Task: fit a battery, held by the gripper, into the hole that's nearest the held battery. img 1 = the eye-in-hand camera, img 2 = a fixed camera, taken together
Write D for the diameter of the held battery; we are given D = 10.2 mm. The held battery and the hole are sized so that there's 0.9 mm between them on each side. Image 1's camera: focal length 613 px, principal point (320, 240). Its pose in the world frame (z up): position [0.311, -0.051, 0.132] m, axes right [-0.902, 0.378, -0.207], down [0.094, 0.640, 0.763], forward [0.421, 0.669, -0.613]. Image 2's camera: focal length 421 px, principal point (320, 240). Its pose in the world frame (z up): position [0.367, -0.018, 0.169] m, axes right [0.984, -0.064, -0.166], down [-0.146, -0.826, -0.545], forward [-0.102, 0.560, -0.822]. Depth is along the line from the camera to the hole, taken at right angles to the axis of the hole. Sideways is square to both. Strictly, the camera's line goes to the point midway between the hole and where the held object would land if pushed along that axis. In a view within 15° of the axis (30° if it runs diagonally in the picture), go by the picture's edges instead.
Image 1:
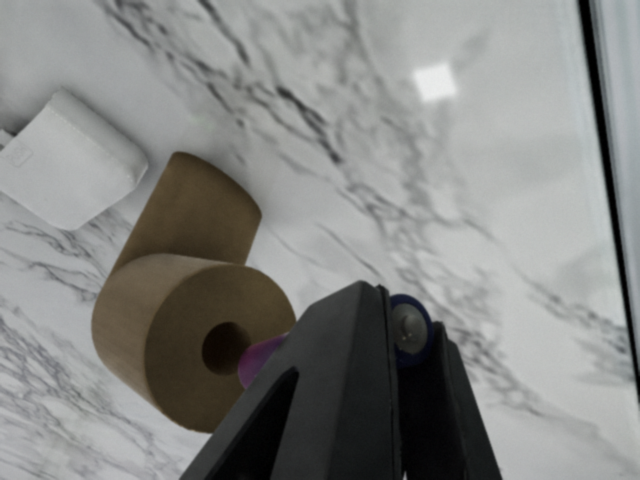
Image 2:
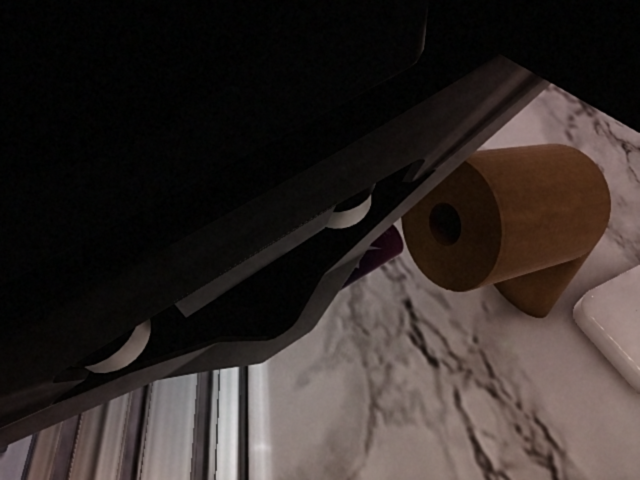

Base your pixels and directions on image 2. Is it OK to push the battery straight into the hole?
Not yet. Swing the battery's back end 18° toward the top of the picture and 9° to the near side, pivoting on its leading end. Shift the battery 2.1 mm to the far side. Then push it straight in.

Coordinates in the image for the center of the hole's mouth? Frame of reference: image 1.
(227, 348)

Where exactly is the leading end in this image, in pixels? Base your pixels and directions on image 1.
(259, 370)

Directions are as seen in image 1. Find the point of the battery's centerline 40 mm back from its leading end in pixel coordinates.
(394, 332)

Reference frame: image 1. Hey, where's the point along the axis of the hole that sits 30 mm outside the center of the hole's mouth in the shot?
(297, 378)

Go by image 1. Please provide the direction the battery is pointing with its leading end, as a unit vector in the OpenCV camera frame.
[-0.56, 0.30, 0.77]

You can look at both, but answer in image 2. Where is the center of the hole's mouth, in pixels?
(444, 224)

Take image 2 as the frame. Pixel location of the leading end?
(392, 235)

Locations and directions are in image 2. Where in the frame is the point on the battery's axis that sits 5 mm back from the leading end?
(376, 244)

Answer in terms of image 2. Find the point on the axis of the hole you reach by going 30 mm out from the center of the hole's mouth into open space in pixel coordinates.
(351, 242)

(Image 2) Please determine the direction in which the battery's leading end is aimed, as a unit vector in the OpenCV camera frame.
[0.83, -0.47, 0.29]

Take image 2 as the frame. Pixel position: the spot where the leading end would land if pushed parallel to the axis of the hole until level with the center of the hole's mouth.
(449, 223)

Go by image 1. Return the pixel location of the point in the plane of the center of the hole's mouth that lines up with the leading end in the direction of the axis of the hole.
(218, 352)

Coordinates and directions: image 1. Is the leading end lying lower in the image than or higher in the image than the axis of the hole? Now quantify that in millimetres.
Lower, 1.4 mm

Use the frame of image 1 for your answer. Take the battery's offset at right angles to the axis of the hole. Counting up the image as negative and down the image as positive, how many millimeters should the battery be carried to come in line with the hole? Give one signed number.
-1.4 mm
